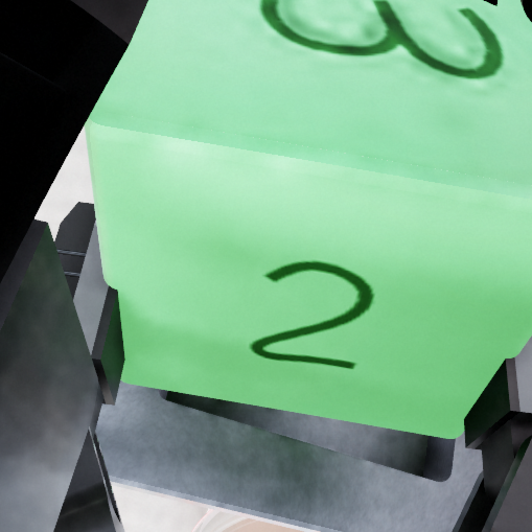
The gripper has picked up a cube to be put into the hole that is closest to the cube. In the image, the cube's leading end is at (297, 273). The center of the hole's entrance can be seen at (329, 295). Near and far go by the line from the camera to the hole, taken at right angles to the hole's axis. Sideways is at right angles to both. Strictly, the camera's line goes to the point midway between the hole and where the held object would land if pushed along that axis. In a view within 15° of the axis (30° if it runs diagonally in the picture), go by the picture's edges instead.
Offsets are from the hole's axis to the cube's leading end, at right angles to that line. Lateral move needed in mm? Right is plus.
9.5 mm
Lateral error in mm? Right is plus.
-9.5 mm
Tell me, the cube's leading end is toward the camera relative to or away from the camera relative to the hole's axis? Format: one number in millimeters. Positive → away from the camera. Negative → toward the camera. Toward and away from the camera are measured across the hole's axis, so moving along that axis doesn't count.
-5.2
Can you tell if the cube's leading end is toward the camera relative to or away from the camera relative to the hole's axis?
toward
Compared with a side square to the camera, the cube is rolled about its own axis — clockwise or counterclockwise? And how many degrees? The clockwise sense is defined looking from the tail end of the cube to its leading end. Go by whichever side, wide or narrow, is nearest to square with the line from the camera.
6.4° counterclockwise
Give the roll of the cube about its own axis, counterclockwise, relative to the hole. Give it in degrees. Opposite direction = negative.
6.5
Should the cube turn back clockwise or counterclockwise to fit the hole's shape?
clockwise
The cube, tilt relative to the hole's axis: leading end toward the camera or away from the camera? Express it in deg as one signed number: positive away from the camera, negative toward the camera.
-17.4
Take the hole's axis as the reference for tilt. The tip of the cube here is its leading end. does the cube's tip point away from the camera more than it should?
no
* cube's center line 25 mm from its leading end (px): (313, 200)
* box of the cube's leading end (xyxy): [109, 147, 460, 442]
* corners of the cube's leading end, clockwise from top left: (174, 147), (434, 181), (460, 442), (109, 399)
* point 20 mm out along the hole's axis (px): (342, 270)
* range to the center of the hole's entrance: 18.5 cm
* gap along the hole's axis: 20.2 mm
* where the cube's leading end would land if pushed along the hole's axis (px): (289, 299)
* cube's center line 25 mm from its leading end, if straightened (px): (310, 232)
